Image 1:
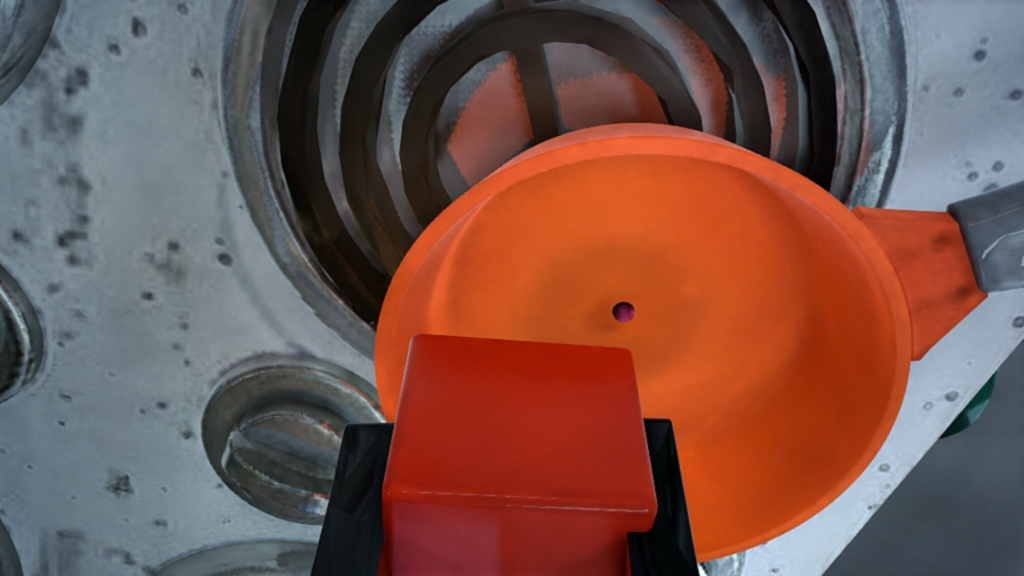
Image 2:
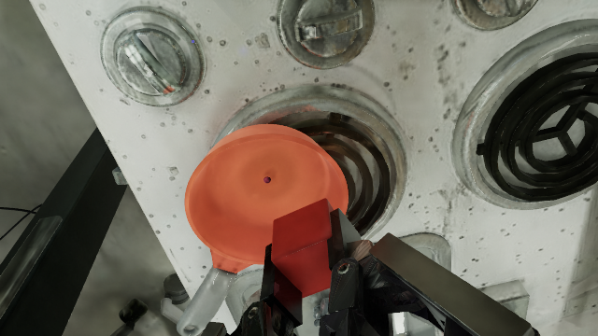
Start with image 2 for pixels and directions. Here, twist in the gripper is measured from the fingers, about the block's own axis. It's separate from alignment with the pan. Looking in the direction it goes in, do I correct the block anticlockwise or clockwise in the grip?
anticlockwise
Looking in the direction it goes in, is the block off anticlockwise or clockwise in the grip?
clockwise
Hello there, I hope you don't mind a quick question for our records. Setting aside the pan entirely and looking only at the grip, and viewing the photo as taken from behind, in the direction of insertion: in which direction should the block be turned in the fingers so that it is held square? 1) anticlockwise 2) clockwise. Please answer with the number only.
1
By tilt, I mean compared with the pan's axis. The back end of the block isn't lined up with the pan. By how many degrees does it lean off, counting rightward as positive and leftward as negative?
-5°
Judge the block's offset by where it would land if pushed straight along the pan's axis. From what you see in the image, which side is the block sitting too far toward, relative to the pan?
The right
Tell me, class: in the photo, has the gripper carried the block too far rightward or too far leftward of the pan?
It has carried it too far rightward.
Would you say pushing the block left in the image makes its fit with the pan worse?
No
